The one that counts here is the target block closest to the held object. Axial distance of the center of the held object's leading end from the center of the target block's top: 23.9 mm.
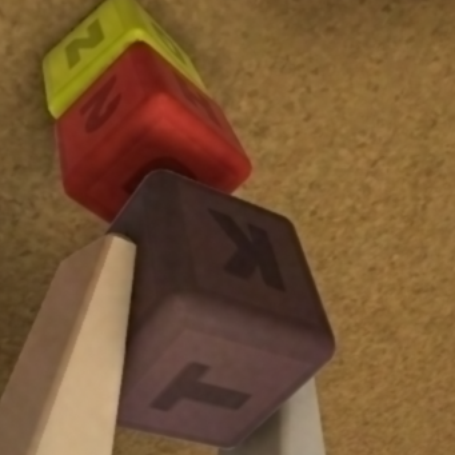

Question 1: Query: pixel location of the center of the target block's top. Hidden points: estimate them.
(162, 184)
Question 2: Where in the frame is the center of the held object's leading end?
(182, 244)
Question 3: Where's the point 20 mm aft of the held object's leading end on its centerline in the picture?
(196, 322)
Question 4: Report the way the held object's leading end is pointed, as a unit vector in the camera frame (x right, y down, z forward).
[-0.14, -0.63, 0.77]
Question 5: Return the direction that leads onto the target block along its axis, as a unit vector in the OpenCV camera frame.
[-0.22, -0.53, 0.82]
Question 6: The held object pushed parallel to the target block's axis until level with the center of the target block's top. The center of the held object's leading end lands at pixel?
(159, 180)
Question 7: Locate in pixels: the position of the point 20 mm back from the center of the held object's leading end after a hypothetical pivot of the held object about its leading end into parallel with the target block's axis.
(205, 313)
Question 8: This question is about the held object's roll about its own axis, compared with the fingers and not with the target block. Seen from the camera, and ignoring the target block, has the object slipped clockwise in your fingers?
No
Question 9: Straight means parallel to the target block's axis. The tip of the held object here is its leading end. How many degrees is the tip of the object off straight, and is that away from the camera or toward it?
4.9°, toward the camera
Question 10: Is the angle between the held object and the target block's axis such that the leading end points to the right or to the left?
Right
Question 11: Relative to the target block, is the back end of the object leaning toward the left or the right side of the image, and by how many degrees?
Toward the left side, 6.2 degrees
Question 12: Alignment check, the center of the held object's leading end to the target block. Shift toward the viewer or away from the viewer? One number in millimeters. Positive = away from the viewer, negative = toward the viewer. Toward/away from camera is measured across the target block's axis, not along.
2
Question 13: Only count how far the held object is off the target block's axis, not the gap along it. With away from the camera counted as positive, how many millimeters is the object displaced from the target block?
-2 mm
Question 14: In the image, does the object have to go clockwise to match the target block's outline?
Yes.
